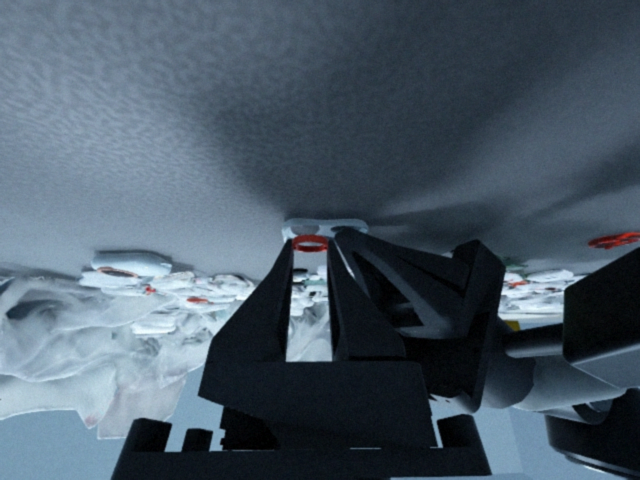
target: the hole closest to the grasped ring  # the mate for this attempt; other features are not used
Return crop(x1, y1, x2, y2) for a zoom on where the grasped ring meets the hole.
crop(200, 110, 430, 340)
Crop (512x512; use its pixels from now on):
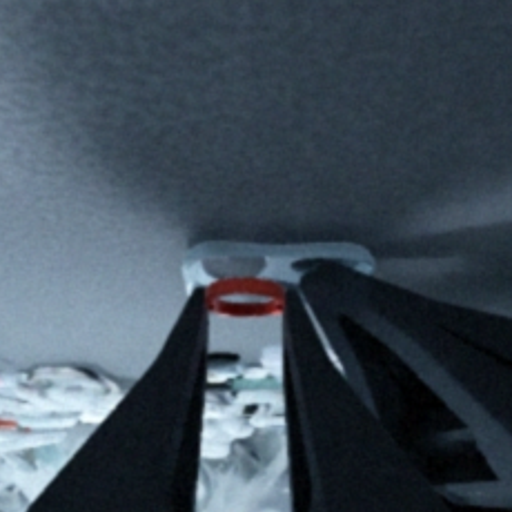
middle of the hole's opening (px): x=276, y=281
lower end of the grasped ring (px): x=245, y=291
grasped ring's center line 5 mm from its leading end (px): x=245, y=309
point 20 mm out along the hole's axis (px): x=278, y=348
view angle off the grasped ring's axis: 75°
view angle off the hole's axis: 68°
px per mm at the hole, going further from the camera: 1.3
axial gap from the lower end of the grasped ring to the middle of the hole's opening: 6.6 mm
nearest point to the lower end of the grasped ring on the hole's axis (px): x=277, y=302
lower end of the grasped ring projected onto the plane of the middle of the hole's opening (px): x=245, y=269
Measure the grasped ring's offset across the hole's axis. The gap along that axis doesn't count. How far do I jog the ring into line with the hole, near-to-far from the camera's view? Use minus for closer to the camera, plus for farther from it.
+9.0 mm
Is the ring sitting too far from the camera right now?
No
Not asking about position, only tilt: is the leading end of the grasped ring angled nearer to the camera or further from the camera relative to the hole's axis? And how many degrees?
nearer, 6°
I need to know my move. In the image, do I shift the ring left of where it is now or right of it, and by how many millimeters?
Right of it, 8.8 mm
